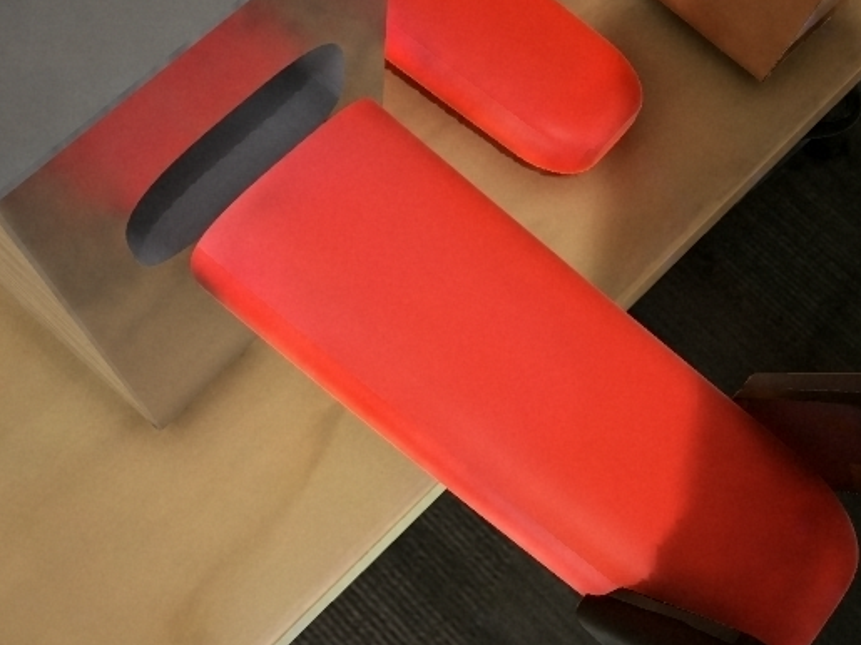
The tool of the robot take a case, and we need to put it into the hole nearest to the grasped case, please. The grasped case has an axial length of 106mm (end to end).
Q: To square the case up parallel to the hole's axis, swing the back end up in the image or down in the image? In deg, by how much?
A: 0 deg
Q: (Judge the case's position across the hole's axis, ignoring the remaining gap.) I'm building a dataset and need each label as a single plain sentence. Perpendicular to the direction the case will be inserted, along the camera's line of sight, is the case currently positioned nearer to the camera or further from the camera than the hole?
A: It is positioned further from the camera.
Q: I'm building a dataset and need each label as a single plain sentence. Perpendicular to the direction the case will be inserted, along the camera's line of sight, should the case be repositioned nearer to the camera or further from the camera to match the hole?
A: It should be repositioned nearer to the camera.
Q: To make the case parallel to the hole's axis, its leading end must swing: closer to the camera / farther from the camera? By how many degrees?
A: Closer, 1 deg
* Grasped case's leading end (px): [288, 190]
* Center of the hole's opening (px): [243, 153]
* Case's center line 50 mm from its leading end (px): [521, 381]
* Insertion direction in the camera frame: [-0.76, -0.63, 0.14]
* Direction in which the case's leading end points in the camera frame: [-0.76, -0.63, 0.16]
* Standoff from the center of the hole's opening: 6.2 mm
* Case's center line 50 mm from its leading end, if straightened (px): [521, 382]
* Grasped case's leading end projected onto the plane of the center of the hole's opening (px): [260, 167]
